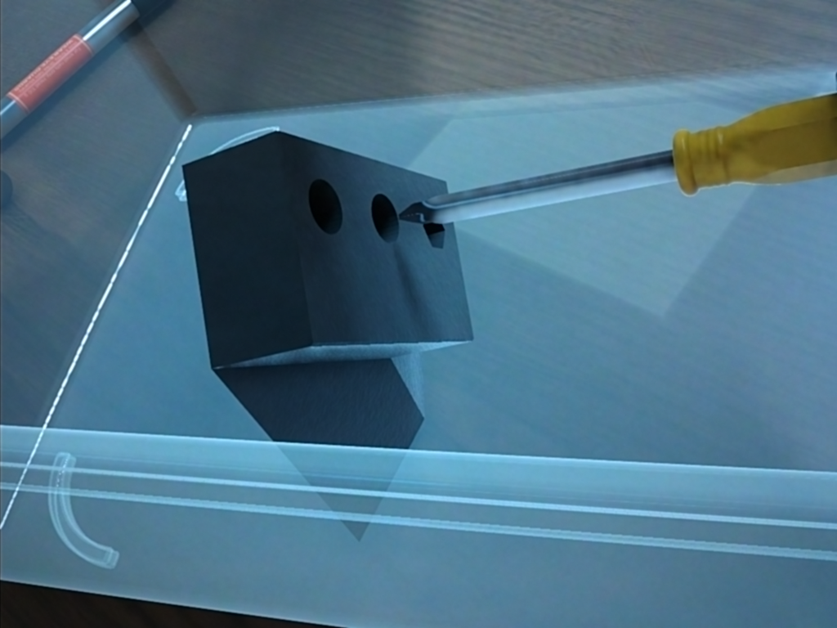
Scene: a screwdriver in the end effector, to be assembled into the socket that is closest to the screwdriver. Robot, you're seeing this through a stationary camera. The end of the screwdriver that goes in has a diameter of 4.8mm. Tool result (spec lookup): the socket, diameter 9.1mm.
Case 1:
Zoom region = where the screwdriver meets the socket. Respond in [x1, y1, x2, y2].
[300, 100, 560, 360]
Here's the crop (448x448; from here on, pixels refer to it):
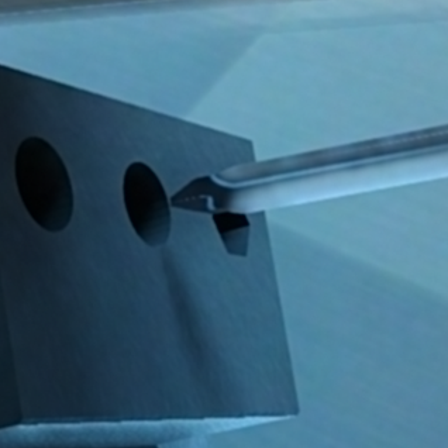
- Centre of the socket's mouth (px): (147, 204)
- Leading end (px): (171, 202)
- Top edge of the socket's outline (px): (135, 161)
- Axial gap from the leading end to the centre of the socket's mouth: 3.0 mm
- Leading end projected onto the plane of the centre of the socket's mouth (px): (147, 209)
